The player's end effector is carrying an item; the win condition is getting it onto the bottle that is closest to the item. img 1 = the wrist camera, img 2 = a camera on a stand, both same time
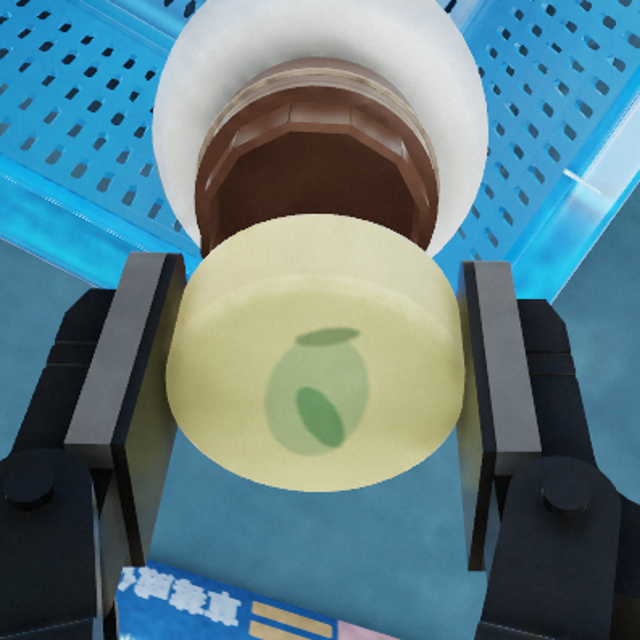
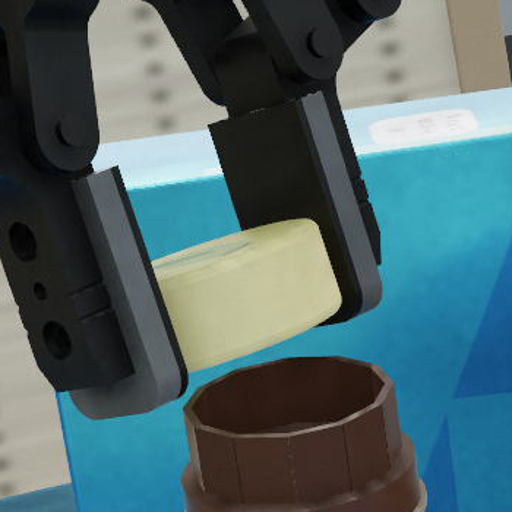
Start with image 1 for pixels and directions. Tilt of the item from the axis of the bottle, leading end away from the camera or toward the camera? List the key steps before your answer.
If it were straight, the item would be seen about 26° from end-on
It's seen about 42° from end-on
Its back end leans 42 - 26 = 16° away from the camera, so its leading end points toward the camera
Answer: toward

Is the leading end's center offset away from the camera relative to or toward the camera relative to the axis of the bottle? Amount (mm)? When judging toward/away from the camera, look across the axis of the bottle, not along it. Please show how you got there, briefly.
Image 1: leading end at [321, 321], bottle at [314, 232]
Image 2: leading end at [228, 344], bottle at [287, 395]
Let g be the gap along the axis, d the offset away from image 1's camera, and s the offset to the right in image 1
s ≈ 1.8 mm
In image 1 it looks 12.7 mm out along the axis: 0.36 g + 0.93 d - 0.01 s = 12.7
In image 2 it looks 9.6 mm out along the axis: 0.93 g + 0.28 d - 0.24 s = 9.6
Solving: g = 7.5 mm, d = 10.8 mm
Answer: away, 10.8 mm

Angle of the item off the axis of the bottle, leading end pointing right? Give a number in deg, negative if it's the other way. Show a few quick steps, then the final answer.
Leading end at [321, 321]
10 mm back along its center line: [318, 370]
If it were straight, that would be at [319, 354]
The difference has a component of 0.3 px left
At about 7.43 px/mm, that's 0.3 / 7.43 = 0.0 mm
Its back end leans asin(0.0 / 10) = 0° that way
Answer: 0
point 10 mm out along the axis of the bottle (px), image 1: [312, 258]
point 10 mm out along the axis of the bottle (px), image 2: [279, 337]
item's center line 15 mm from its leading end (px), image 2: [198, 257]
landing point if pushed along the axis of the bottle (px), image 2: [234, 387]
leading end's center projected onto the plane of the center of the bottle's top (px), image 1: [322, 299]
